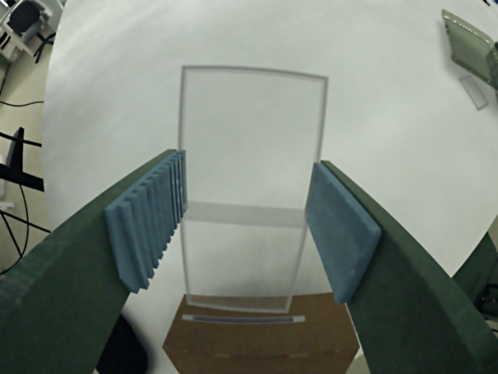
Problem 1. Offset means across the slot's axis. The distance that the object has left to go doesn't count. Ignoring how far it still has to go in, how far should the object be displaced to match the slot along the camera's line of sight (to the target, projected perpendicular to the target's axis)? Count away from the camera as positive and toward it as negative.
-3.0 mm
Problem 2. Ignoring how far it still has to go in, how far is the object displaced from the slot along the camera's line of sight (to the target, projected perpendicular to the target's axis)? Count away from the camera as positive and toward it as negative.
+3.0 mm
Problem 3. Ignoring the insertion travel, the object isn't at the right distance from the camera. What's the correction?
Bring it closer to the camera.
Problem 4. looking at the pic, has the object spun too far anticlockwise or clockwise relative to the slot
anticlockwise
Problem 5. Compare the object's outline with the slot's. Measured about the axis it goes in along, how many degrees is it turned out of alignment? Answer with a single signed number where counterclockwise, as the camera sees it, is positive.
+2 degrees
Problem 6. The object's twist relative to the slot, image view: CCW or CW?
CCW
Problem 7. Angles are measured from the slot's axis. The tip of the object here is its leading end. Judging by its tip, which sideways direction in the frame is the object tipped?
Left
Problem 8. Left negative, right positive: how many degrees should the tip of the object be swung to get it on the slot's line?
8°
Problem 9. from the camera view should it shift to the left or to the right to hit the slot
to the right
